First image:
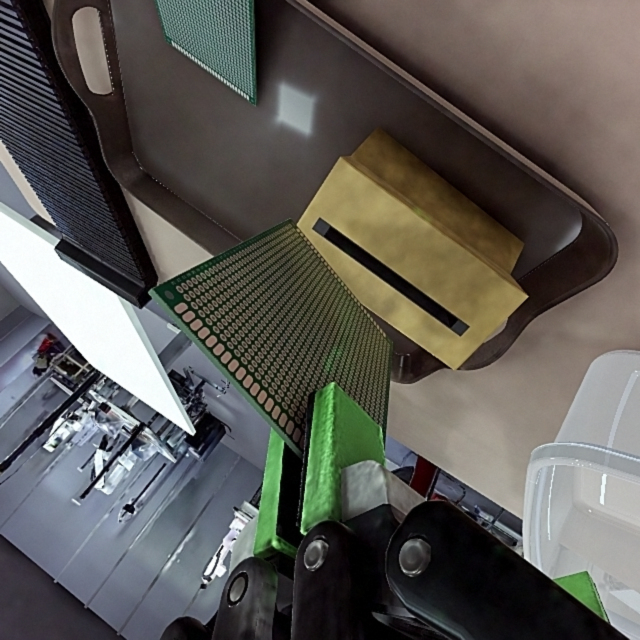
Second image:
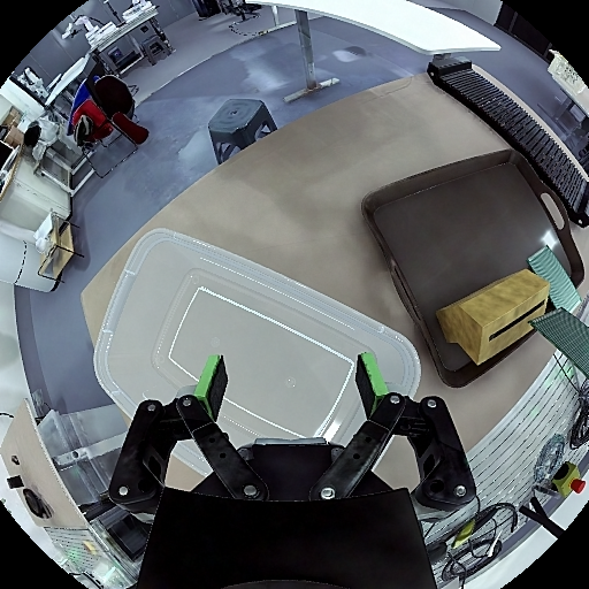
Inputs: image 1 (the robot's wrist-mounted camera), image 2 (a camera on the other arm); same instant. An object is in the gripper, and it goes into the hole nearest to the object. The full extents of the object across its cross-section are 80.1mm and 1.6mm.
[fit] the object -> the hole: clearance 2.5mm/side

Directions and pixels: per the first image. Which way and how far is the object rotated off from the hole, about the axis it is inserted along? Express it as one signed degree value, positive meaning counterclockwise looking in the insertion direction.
-15.2°
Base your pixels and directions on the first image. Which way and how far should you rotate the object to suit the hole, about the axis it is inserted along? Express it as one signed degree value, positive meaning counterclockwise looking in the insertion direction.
+15.2°
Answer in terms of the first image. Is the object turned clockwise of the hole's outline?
Yes.
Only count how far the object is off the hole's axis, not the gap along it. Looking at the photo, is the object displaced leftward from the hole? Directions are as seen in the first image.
Yes
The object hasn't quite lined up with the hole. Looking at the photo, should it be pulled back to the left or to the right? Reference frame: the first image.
It should be pulled back to the right.
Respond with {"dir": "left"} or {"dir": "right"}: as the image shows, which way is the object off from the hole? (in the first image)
{"dir": "left"}
